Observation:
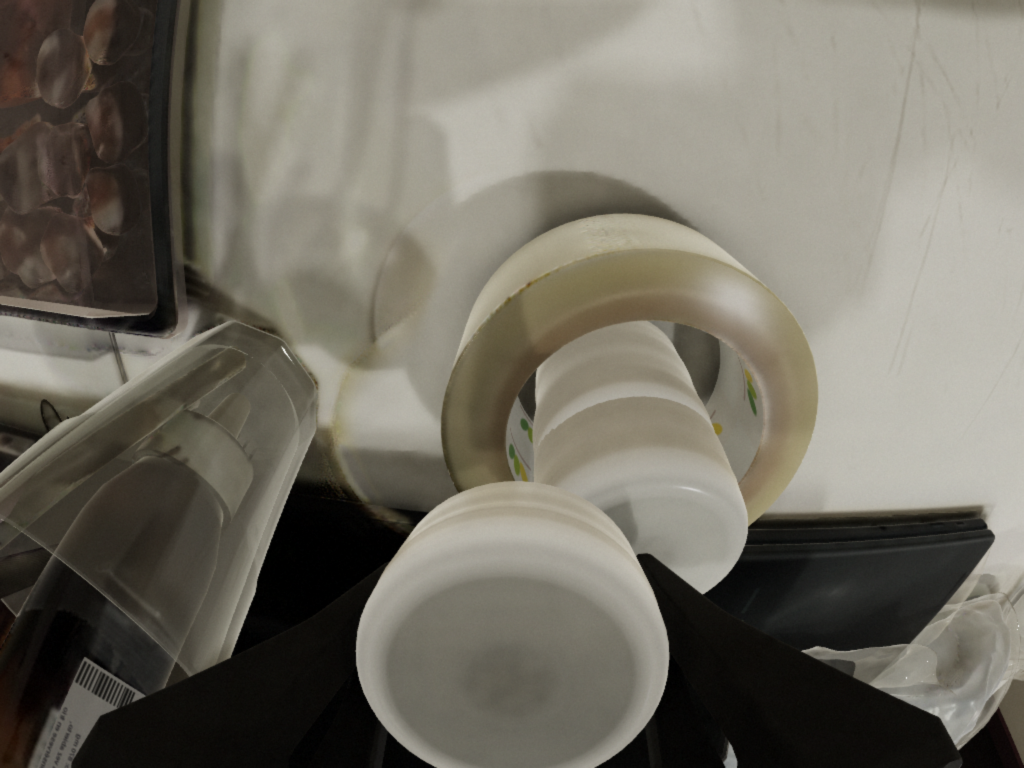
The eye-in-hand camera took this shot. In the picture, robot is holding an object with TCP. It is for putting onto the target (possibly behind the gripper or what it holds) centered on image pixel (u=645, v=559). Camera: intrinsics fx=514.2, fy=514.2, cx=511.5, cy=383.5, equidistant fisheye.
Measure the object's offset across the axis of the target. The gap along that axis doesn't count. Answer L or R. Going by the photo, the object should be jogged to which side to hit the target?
R
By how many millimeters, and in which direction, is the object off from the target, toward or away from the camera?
5 mm toward the camera
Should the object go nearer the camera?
No
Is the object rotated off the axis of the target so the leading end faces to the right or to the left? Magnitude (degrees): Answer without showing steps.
3 degrees left
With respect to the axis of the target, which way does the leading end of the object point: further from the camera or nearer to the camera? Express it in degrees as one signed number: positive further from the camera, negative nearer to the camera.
27
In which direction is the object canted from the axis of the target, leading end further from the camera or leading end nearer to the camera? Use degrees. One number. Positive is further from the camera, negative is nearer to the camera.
27
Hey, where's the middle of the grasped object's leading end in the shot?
(516, 601)
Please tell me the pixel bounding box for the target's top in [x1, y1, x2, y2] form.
[540, 479, 746, 619]
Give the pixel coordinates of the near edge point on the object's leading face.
(499, 482)
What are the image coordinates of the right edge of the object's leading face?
(641, 588)
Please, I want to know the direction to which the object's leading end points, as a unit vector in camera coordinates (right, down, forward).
[0.04, -0.04, 1.00]
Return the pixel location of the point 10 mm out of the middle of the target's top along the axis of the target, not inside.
(652, 593)
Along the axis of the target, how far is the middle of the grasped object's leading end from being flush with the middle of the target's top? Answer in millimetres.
13 mm
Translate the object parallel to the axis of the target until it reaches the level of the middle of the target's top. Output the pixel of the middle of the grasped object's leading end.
(519, 557)
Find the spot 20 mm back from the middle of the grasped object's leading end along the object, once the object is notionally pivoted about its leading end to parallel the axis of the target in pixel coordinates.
(512, 682)
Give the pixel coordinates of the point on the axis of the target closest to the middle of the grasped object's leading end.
(653, 602)
